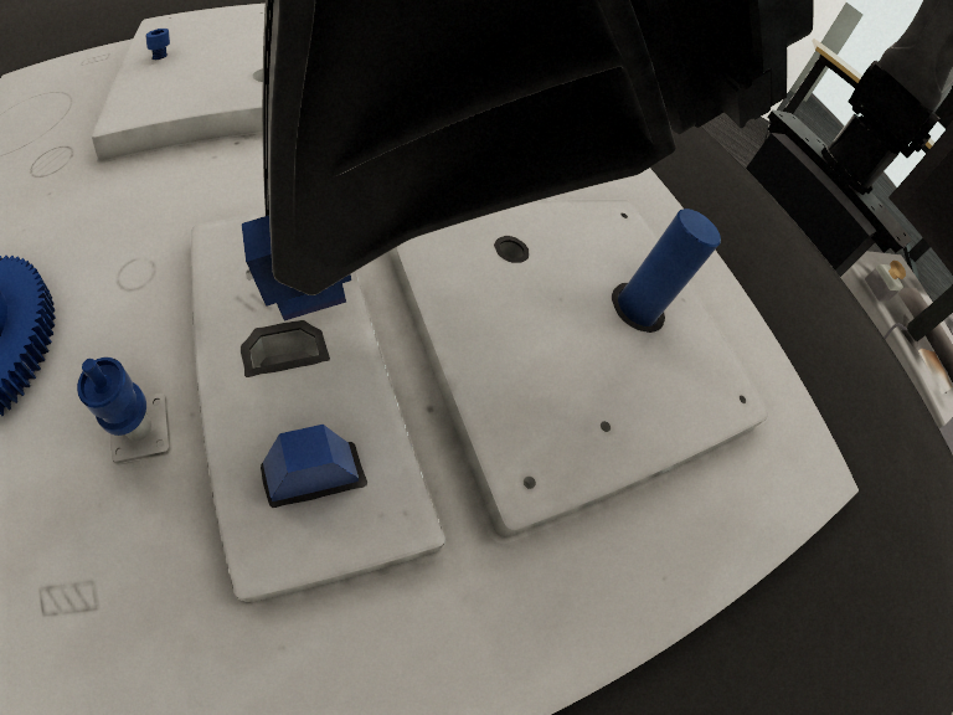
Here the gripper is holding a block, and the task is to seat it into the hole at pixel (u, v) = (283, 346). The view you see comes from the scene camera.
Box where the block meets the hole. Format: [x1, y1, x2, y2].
[190, 230, 400, 440]
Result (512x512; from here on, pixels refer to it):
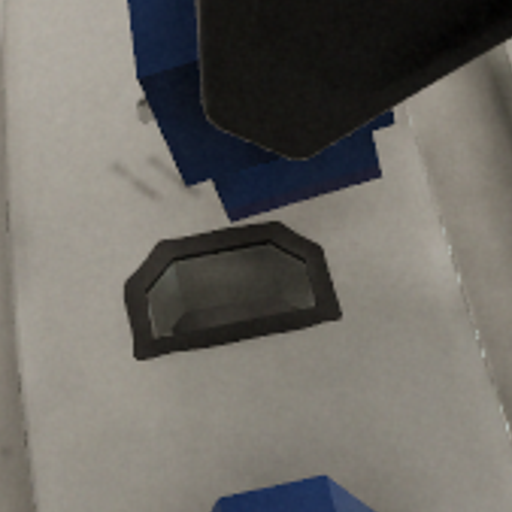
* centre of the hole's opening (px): (227,284)
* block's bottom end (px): (298,170)
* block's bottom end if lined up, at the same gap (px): (217,214)
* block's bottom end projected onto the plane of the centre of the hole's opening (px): (302,242)

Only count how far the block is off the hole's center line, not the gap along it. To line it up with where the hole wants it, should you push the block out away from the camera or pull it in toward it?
Pull in

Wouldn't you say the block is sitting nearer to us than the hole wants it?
No

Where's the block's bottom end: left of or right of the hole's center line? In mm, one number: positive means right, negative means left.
+8.9

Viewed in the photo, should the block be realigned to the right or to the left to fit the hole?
Left

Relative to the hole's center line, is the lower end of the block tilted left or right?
right

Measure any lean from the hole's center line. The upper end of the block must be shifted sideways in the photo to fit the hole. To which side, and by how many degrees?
Right, 10°

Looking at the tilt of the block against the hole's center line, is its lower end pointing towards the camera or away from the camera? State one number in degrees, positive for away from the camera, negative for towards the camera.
+2
